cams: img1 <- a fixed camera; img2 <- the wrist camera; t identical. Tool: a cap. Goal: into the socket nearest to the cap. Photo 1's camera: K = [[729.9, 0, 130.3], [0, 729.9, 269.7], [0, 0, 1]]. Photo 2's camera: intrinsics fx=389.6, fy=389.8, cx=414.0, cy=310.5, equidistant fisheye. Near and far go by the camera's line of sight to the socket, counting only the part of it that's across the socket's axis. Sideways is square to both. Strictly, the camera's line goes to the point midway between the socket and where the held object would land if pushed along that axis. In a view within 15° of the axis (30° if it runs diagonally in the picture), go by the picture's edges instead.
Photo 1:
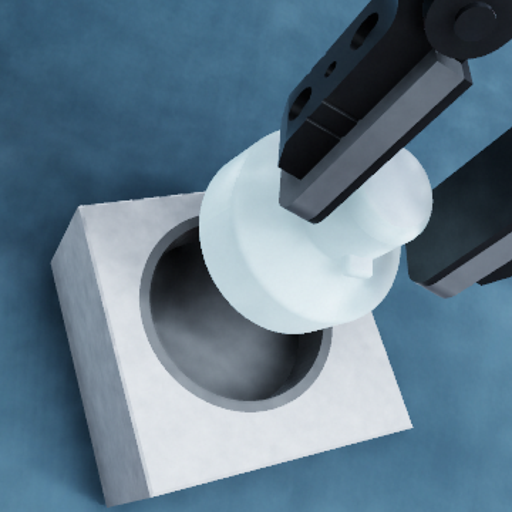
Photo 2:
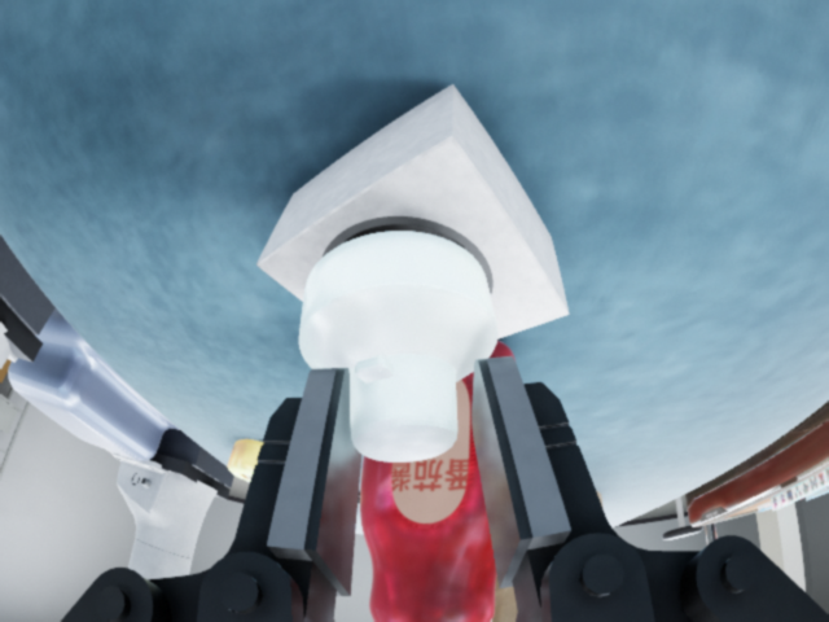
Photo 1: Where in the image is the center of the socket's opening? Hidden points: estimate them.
[239, 307]

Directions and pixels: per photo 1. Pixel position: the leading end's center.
[281, 240]

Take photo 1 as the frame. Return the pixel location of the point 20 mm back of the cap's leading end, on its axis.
[339, 213]

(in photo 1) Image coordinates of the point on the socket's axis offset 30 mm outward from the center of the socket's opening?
[301, 261]

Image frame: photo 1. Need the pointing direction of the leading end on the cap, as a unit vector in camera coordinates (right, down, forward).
[-0.39, 0.23, 0.89]

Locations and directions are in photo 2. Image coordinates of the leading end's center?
[396, 297]

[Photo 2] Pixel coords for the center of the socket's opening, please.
[405, 286]

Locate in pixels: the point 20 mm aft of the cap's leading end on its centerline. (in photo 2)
[400, 375]

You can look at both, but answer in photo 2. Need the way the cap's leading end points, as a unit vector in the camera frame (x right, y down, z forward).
[-0.07, -0.80, 0.59]

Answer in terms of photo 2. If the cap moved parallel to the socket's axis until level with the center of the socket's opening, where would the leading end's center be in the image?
[403, 254]

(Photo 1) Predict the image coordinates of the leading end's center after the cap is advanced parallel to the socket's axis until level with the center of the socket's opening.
[252, 264]

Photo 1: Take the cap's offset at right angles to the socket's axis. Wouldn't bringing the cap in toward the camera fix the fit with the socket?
Yes

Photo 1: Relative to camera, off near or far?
Far

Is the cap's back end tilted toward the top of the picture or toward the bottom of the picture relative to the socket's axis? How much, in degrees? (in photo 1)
9 degrees down

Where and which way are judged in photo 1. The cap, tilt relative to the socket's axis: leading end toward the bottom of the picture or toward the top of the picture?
up

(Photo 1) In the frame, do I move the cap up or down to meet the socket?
down

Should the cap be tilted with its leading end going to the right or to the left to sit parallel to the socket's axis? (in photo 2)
right
